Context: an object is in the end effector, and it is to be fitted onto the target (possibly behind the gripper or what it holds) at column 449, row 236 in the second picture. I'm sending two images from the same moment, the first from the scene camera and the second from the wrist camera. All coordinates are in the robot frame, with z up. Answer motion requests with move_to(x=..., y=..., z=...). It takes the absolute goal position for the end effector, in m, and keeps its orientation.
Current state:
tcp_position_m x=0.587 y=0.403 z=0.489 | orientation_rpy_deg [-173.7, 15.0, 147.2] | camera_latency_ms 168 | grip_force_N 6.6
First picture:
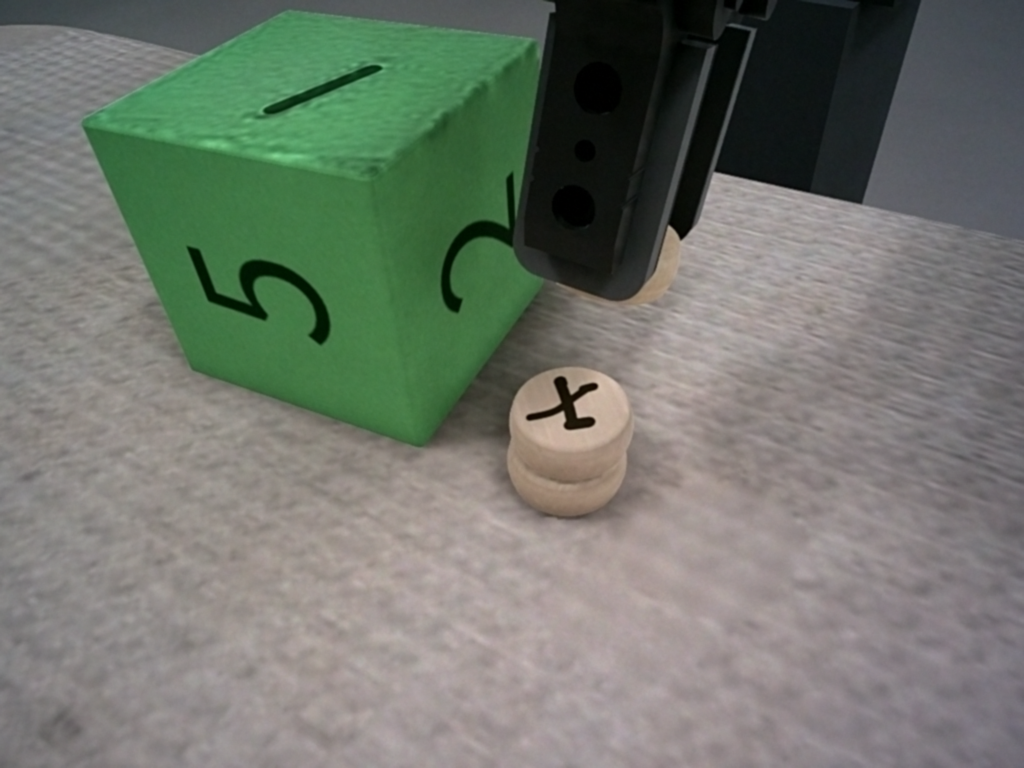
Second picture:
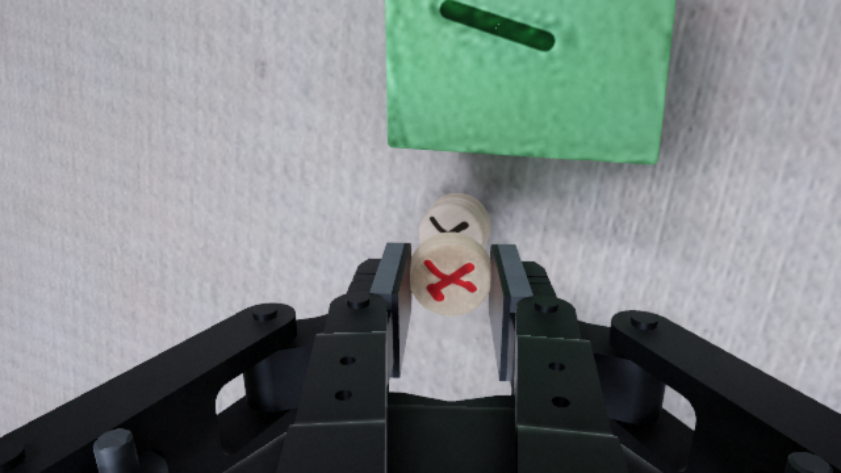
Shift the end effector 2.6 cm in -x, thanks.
move_to(x=0.561, y=0.403, z=0.489)
